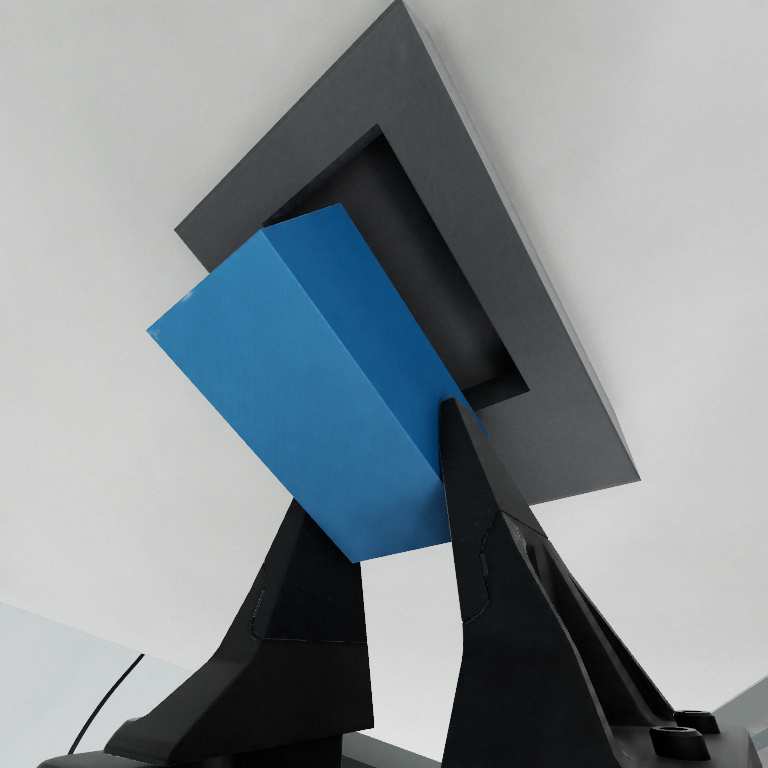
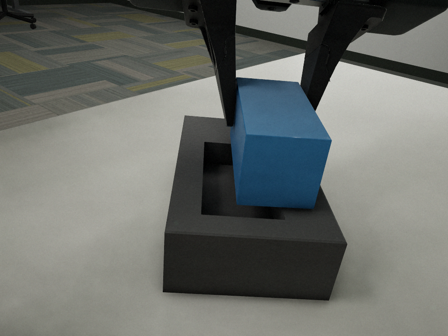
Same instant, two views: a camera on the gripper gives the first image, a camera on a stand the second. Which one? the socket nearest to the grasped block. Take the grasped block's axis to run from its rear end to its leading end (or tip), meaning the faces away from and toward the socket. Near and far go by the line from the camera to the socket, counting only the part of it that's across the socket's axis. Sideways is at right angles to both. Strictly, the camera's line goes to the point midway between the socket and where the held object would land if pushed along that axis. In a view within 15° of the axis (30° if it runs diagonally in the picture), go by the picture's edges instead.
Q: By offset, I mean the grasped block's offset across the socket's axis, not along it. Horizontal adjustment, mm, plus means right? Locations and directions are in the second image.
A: -15 mm
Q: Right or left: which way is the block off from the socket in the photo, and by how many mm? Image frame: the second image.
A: Right, 15 mm
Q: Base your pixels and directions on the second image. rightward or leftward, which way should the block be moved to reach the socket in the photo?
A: leftward
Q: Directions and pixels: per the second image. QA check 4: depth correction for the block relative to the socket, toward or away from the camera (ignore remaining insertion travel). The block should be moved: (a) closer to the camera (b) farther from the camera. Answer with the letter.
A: a
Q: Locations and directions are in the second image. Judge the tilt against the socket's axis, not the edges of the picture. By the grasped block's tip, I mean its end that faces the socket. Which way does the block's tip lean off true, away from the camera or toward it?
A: Away
